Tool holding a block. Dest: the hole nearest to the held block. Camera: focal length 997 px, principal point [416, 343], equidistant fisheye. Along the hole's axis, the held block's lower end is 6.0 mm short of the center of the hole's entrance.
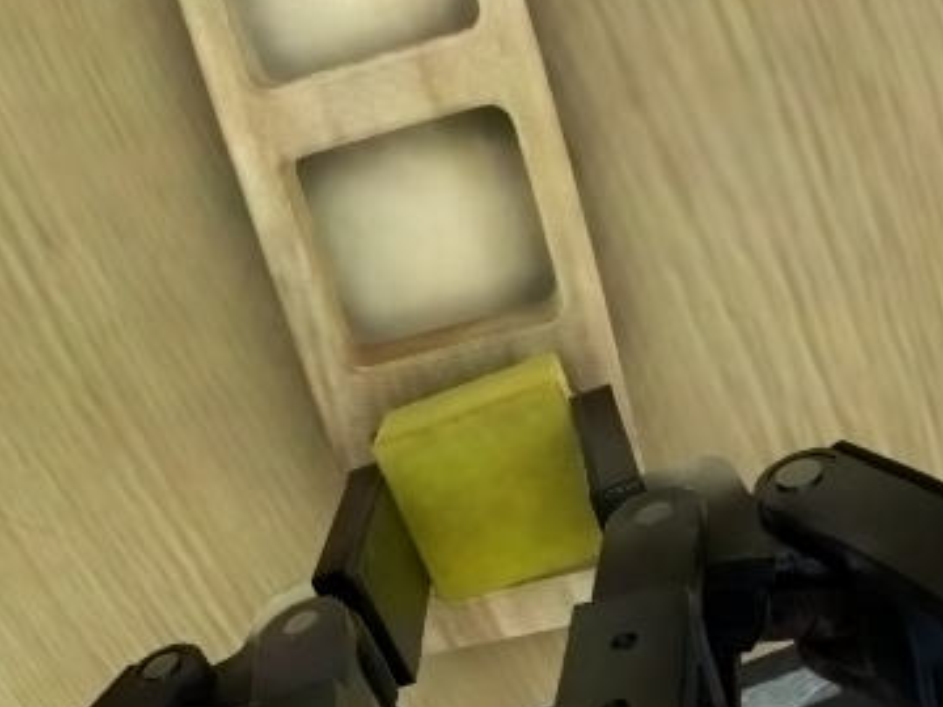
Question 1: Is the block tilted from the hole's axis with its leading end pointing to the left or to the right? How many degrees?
right, 3 degrees
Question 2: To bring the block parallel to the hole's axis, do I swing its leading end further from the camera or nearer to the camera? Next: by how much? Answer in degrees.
nearer, 5 degrees
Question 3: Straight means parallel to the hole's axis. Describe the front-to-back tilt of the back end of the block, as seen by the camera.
Leaning toward the camera
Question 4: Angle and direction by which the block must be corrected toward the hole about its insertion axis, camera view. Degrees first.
7° clockwise
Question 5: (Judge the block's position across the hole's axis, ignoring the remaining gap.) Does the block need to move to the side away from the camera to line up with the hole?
Yes
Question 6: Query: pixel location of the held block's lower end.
[501, 460]
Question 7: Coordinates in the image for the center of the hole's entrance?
[501, 500]
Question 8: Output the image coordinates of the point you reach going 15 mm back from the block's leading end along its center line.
[498, 495]
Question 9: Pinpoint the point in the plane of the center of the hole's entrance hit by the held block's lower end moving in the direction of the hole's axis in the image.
[500, 444]
